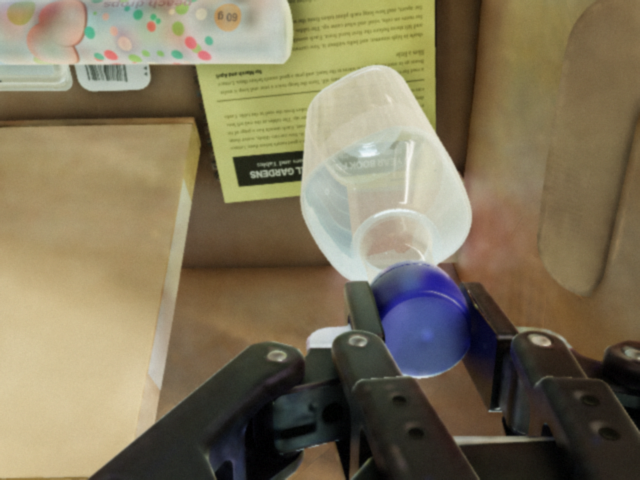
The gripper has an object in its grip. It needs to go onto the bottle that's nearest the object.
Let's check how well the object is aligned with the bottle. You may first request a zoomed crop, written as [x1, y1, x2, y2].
[280, 200, 470, 390]
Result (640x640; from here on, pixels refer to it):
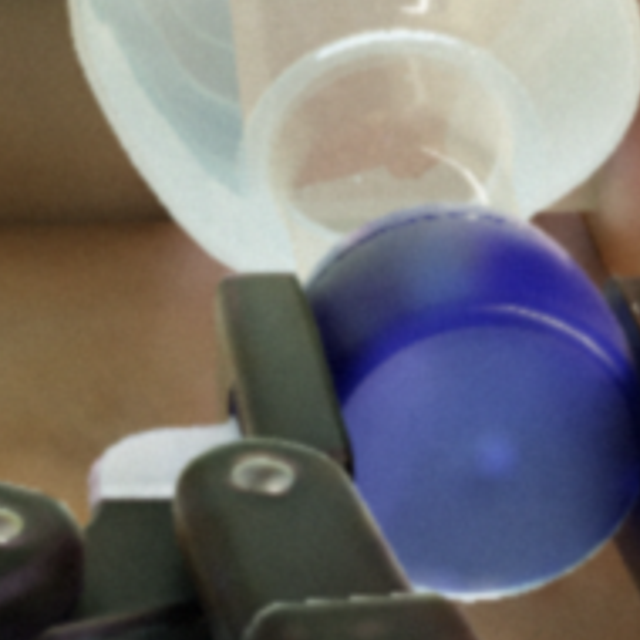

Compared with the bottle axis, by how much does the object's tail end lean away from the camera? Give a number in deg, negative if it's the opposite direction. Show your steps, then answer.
If it were straight, the object would be seen about 36° from end-on
It's seen about 30° from end-on
Its tail end leans 36 - 30 = 6° nearer to the camera, so its leading end points further from the camera
=> -6
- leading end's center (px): (437, 338)
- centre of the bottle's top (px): (413, 262)
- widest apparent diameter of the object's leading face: 310 px
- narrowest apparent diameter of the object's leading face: 269 px
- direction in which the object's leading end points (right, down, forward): [-0.01, -0.37, 0.93]
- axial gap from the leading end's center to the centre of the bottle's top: 13.4 mm
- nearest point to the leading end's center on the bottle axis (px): (432, 340)
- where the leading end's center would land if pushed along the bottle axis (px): (418, 260)
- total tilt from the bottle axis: 7°
